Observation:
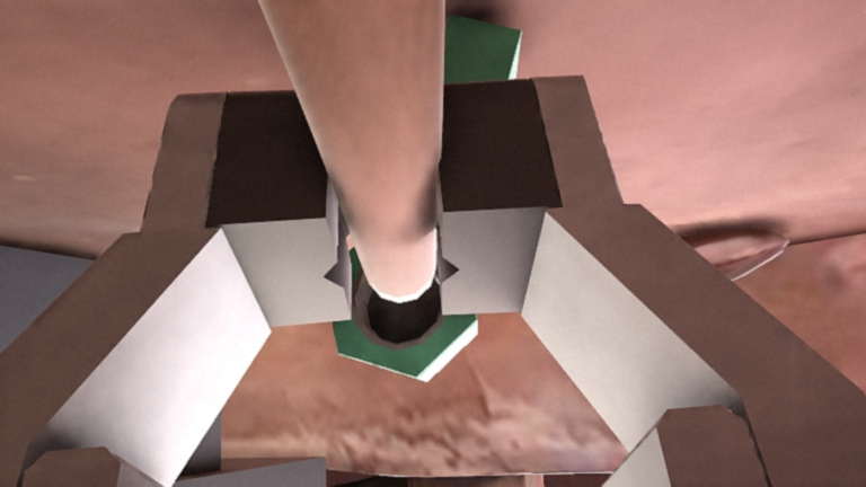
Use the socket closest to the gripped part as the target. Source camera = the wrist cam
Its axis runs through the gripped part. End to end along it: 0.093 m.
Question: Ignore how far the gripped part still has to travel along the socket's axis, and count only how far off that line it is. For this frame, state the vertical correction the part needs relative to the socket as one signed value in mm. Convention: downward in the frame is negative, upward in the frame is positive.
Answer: -2.3 mm
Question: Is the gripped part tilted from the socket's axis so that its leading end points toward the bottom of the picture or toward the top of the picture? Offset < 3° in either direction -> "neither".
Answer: up
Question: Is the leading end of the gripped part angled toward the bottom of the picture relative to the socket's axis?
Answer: no
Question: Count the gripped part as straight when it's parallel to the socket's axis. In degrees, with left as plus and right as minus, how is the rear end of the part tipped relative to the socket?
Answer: -5°
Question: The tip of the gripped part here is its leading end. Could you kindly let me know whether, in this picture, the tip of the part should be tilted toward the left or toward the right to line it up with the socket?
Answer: The tip should be tilted toward the right.
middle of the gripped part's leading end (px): (400, 266)
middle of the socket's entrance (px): (398, 296)
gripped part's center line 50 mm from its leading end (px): (383, 203)
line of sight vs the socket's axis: 11°
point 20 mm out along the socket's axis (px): (384, 278)
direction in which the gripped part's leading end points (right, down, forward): [-0.02, 0.15, 0.99]
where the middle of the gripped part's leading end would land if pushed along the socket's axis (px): (411, 285)
